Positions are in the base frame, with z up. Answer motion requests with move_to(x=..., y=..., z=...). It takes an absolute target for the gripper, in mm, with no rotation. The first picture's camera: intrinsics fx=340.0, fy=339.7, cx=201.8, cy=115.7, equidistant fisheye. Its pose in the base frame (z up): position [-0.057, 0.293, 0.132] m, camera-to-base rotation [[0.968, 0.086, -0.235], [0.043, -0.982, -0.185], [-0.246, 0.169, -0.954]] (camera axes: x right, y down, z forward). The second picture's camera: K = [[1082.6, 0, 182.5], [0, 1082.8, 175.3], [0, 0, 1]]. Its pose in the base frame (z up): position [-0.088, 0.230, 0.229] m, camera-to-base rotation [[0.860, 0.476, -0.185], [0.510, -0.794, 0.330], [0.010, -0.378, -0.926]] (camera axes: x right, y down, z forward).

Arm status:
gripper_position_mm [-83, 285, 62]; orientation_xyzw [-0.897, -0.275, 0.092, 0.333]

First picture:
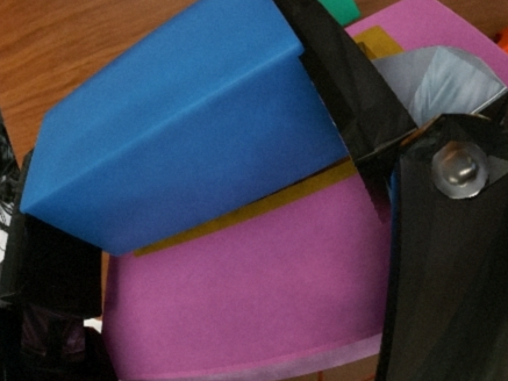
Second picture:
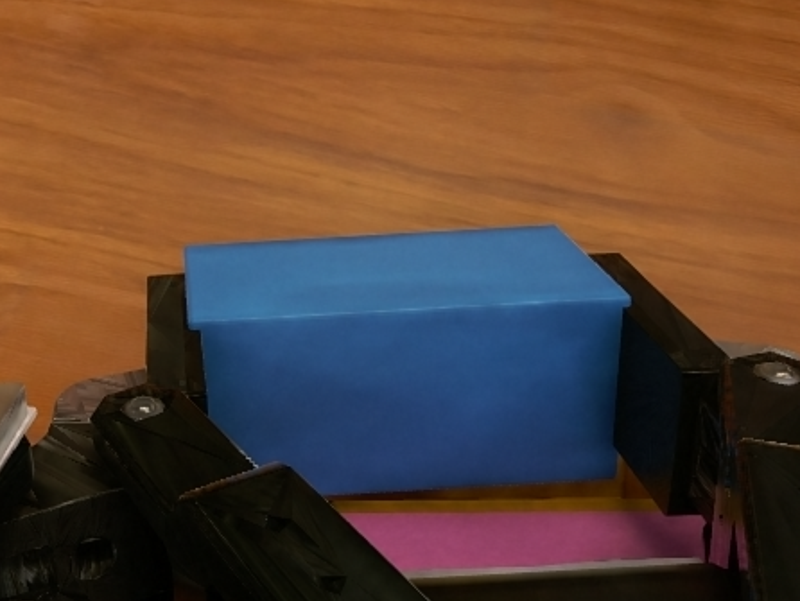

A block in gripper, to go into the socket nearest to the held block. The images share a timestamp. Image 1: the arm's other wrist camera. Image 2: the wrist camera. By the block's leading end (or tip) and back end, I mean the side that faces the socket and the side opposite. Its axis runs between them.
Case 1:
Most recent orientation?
[-0.897, -0.275, 0.092, 0.333]
